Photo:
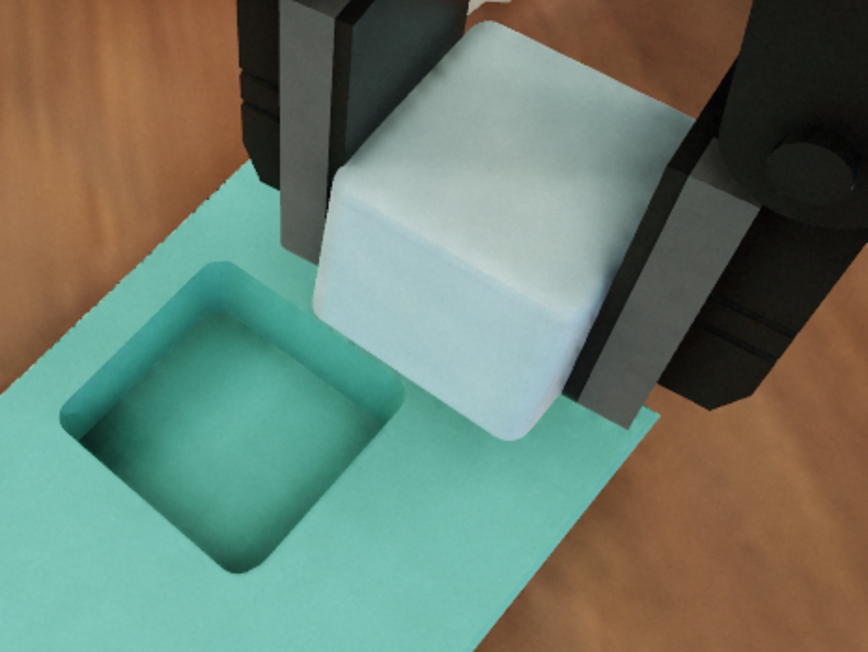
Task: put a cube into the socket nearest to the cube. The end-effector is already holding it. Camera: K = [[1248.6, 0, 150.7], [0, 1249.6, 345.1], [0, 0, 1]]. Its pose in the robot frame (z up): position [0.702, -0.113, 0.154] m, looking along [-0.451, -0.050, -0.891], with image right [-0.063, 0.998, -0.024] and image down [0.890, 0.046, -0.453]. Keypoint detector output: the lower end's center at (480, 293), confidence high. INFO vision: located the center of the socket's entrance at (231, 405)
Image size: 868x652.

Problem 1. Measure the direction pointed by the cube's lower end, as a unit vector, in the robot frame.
[0.06, 0.06, -1.00]

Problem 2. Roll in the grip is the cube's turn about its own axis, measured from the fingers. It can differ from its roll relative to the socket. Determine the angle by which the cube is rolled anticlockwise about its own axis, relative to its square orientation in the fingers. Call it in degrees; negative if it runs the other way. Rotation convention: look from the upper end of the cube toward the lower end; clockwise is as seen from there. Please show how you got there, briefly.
Across its lower end, its midline runs from (379, 231) to (589, 360)
Square in the fingers, that would run from (372, 238) to (595, 351)
So it's rolled about 5° clockwise
Final answer: -5

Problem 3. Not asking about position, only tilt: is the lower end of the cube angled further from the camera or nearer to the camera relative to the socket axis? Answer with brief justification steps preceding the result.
Lower end at (480, 293)
20 mm back along its center line: (514, 167)
If it were straight, that would be at (529, 180)
The difference has a component of 9.2 px further from the camera
At about 9.37 px/mm, that's 9.2 / 9.37 = 1.0 mm
Its upper end leans asin(1.0 / 20) = 3° that way, so its lower end points nearer to the camera
Final answer: nearer

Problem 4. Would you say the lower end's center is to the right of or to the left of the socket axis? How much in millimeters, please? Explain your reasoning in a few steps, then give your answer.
Lower end at (480, 293), socket at (231, 405)
Gap along the axis ≈ 23.9 mm
Pushed straight in, it lands at (437, 392)
Its miss has a component of 196.1 px to the right
Scale that way ≈ 8.57 px/mm
Offset = 196.1 / 8.57 = 22.9 mm
Final answer: right, 22.9 mm

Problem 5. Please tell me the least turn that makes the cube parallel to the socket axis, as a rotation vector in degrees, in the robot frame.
[-3, 4, 0]

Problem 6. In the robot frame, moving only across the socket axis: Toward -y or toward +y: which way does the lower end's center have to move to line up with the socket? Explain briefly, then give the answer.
Move to the right ≈ -22.9 mm, along [0.23, 0.97, 0.00]
Move further from the camera ≈ -8.4 mm, along [-0.97, 0.23, 0.00]
y: -22.9 × 0.97 + -8.4 × 0.23 = -24.1 mm
Final answer: -y

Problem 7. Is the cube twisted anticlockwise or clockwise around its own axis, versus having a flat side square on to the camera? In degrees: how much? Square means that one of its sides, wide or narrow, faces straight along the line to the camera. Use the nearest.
clockwise, 22°

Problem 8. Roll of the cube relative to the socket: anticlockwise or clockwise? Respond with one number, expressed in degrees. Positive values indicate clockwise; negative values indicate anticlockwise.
-1

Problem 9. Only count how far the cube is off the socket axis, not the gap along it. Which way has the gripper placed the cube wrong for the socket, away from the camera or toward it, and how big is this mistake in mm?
Away from the camera, 8.4 mm.

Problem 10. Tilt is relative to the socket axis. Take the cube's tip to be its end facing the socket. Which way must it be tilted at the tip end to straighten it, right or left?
left

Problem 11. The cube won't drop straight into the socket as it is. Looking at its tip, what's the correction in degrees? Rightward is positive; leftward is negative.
-4°

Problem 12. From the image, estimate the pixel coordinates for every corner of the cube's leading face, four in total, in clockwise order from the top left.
(451, 155), (659, 273), (514, 456), (301, 315)

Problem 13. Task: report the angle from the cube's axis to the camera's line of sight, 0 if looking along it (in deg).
34°
